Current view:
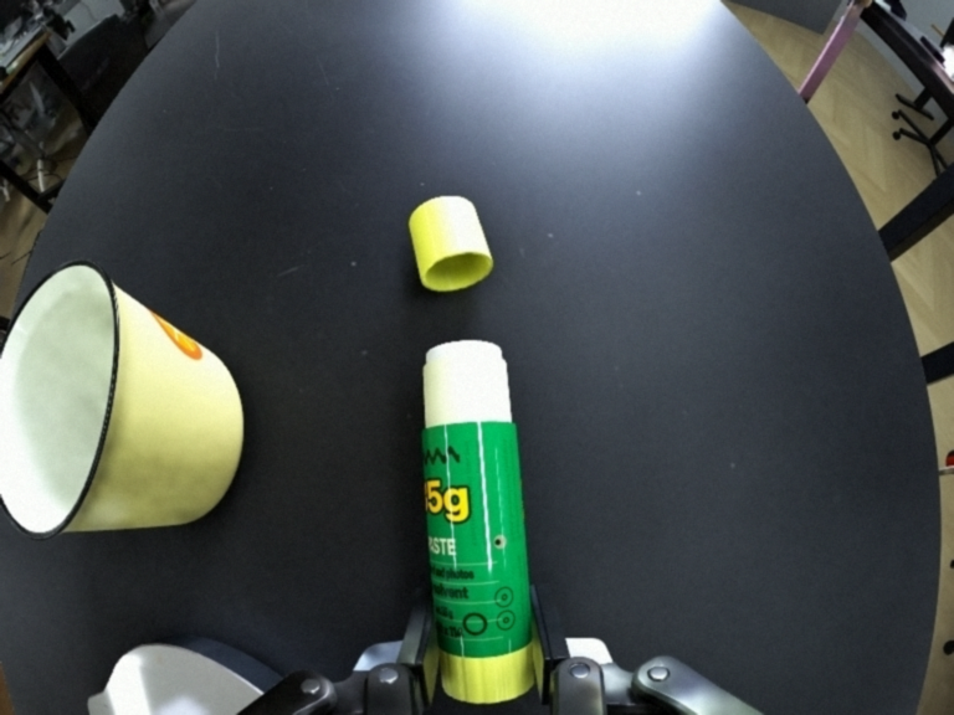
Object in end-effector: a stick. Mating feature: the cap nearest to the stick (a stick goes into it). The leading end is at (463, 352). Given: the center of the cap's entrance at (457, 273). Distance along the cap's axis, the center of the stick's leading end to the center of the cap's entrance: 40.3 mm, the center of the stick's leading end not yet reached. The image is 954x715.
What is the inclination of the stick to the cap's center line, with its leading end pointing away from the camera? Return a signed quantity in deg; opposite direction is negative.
0
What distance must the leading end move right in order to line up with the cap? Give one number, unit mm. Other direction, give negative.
5.3
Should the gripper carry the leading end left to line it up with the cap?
No
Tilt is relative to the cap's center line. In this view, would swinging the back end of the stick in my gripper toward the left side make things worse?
Yes
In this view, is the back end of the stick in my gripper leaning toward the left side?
Yes
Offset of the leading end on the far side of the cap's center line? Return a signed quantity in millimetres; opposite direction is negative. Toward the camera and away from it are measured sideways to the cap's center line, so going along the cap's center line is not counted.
-19.4
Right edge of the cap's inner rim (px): (490, 264)
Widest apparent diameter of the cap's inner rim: 67 px
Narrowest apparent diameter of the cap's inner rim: 32 px
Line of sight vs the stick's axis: 72°
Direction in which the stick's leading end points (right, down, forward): [-0.07, -0.95, 0.29]
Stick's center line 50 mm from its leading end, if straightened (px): (503, 502)
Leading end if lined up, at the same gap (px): (482, 364)
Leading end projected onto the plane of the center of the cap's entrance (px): (437, 251)
